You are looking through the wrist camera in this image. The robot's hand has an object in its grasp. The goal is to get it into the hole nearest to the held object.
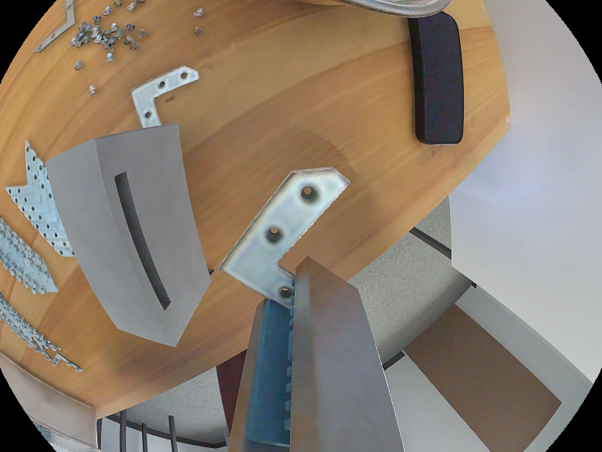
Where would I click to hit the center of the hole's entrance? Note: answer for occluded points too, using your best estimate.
(142, 249)
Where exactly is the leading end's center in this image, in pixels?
(218, 266)
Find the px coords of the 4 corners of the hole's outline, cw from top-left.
(113, 176), (126, 171), (171, 301), (164, 311)
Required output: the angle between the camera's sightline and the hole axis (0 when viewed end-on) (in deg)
46.2°
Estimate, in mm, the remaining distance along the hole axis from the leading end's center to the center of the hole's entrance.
26.9 mm
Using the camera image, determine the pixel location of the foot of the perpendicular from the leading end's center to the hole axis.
(209, 253)
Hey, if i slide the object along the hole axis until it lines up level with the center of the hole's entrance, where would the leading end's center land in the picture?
(154, 261)
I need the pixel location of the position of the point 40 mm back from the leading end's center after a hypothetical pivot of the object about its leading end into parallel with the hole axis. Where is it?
(347, 270)
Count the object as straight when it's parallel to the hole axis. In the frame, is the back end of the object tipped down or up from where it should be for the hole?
up
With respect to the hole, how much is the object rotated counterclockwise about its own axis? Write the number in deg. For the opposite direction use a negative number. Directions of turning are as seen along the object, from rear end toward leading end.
-0.7
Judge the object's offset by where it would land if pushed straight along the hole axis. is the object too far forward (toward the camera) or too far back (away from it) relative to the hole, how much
too far back, 7.1 mm
